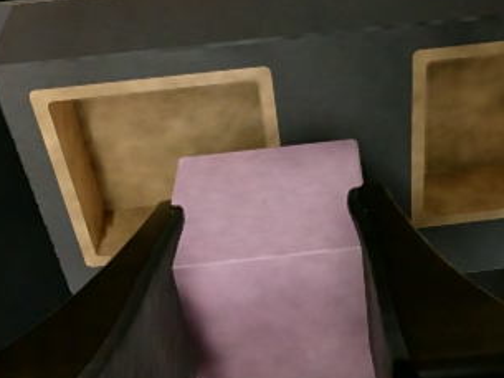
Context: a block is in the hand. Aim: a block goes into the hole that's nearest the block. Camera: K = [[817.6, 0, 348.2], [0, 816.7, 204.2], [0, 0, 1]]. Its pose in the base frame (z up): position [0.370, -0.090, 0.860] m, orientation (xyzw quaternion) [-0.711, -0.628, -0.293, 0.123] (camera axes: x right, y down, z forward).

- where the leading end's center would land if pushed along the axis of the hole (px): x=278, y=210
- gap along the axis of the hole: 2.1 mm
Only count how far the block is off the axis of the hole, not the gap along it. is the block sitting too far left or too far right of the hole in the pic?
too far right
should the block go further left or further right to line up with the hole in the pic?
further left
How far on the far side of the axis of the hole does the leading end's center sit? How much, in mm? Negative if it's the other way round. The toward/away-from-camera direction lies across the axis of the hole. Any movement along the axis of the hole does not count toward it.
9.4
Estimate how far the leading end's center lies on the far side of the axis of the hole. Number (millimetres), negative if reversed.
9.4
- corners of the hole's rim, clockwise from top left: x=44, y=102, x=257, y=79, x=279, y=235, x=96, y=257
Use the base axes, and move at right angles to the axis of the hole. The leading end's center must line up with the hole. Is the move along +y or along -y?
-y
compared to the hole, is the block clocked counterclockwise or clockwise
counterclockwise
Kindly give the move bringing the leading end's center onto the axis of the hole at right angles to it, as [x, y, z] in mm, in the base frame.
[-10.1, -20.3, -5.8]
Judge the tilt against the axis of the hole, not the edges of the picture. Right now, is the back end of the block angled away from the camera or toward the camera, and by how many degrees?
Toward the camera, 1.7 degrees
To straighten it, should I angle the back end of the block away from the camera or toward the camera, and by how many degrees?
Away from the camera, 1.7 degrees
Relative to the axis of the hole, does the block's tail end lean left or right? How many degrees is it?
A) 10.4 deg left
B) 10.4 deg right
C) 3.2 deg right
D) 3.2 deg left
D
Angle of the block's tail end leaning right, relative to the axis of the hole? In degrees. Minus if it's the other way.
-3.2
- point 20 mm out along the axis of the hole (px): x=166, y=241
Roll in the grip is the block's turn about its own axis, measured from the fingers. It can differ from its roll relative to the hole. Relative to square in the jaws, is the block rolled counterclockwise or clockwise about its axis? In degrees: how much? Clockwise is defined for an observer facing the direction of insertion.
counterclockwise, 1.2 deg
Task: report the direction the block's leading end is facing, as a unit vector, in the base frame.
[-0.38, 0.49, -0.79]
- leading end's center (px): x=279, y=216
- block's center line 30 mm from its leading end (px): x=279, y=320
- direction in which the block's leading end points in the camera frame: [-0.07, -0.60, 0.80]
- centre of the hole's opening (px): x=171, y=174
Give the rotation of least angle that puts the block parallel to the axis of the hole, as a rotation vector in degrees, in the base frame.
[-3, 1, 2]
